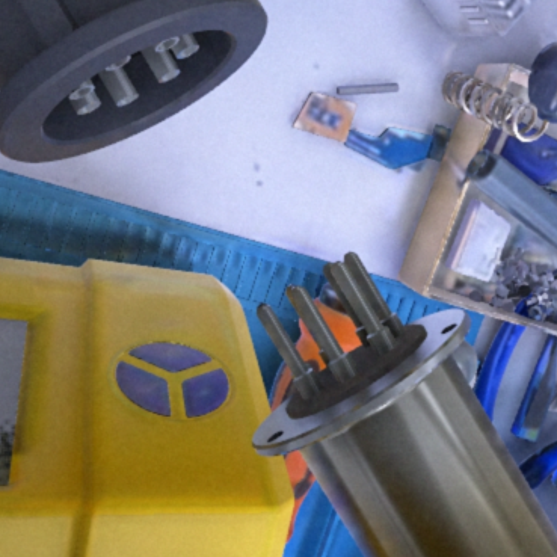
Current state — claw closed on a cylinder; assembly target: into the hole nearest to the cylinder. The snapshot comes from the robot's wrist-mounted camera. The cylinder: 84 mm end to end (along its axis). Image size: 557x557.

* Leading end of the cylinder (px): (302, 280)
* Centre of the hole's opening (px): (143, 90)
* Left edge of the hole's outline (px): (49, 140)
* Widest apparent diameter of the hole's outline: 209 px
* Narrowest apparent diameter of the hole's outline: 62 px
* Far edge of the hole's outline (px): (159, 112)
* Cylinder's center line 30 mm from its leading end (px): (433, 497)
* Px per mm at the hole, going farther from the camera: 2.9
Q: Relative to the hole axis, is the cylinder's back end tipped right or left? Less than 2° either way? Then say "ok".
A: ok
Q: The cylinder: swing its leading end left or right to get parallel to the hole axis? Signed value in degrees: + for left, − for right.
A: -0.7
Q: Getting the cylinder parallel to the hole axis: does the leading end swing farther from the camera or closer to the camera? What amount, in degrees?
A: Farther, 0.5°
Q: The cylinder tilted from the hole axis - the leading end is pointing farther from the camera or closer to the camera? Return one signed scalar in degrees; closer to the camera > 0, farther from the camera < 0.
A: +0.5
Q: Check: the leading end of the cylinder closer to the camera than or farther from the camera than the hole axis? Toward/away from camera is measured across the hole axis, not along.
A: Farther
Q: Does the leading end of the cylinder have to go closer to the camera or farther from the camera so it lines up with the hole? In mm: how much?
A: Closer, 6.0 mm
